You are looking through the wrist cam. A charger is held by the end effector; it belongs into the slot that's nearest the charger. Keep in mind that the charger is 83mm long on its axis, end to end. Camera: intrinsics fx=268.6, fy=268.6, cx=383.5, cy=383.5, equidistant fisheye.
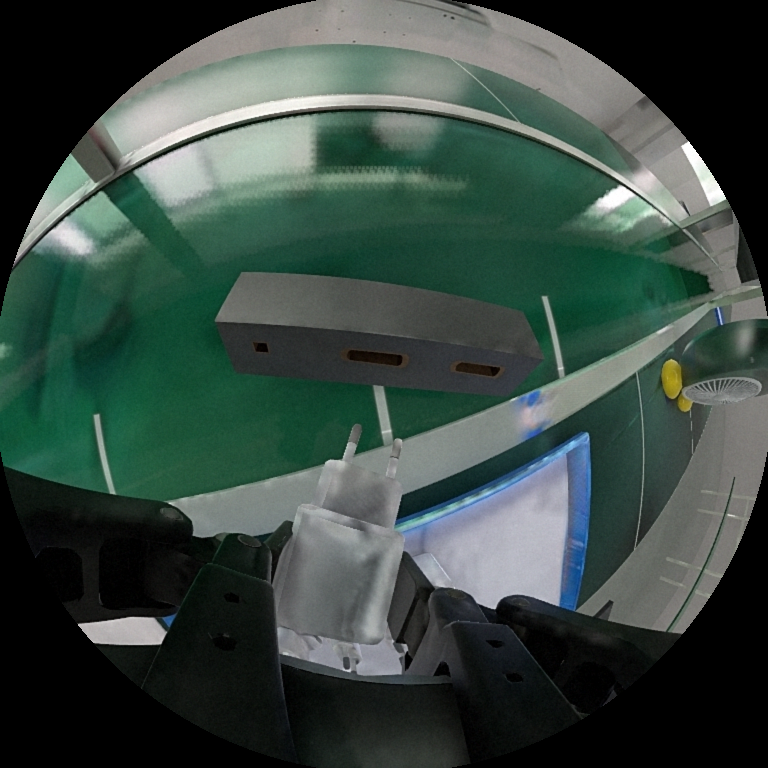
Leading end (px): (379, 431)
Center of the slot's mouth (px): (375, 357)
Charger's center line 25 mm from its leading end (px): (363, 487)
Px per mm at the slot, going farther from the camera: 1.3
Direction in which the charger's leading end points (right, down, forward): [0.24, -0.79, 0.56]
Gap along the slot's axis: 34.8 mm
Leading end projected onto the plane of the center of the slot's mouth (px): (378, 365)
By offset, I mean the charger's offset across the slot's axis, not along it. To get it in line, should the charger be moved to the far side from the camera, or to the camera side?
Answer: To the camera side, 6.6 mm.
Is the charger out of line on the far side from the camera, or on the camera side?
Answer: On the far side from the camera, 6.6 mm.
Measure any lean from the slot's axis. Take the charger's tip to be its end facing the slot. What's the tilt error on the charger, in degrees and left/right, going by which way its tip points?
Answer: 15° right
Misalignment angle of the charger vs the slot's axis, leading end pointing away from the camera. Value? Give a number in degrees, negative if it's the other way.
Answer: 2
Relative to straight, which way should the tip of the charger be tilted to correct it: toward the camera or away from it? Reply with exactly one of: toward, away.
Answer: toward
